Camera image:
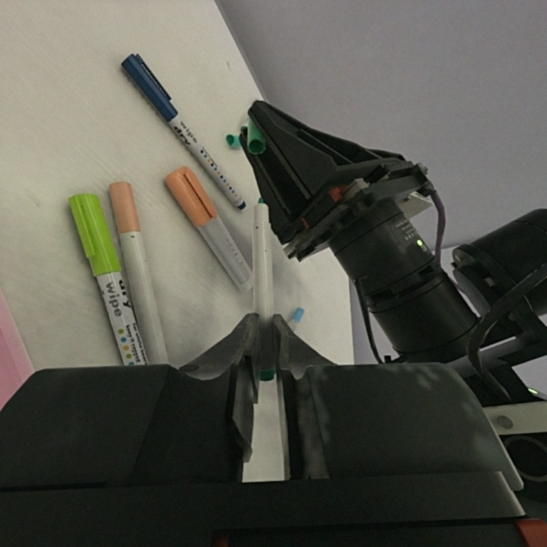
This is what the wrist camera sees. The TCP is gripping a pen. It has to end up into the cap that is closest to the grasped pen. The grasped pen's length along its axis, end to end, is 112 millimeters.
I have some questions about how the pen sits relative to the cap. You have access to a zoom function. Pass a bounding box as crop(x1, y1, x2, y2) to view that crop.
crop(180, 120, 340, 280)
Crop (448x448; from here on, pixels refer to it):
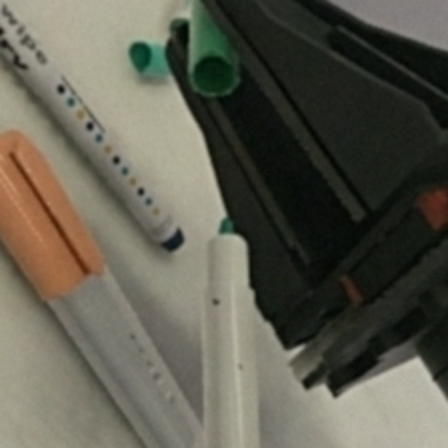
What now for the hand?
Tilt the pen's rear end 16° toward the camera, pivoting on its leading end. Shift the pen 0.25 cm left and 1.09 cm toward the camera. Then guide it straight in.
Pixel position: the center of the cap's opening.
(213, 75)
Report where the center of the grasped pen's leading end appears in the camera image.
(225, 218)
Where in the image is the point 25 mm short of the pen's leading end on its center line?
(228, 319)
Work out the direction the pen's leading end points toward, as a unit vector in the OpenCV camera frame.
[-0.04, -0.98, 0.18]
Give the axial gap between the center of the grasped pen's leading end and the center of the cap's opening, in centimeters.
3.50
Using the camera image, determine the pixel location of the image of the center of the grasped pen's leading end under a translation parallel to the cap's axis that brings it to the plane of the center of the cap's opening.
(224, 114)
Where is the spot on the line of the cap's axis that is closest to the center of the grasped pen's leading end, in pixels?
(214, 181)
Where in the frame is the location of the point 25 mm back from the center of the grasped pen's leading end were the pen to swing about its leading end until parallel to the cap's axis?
(226, 305)
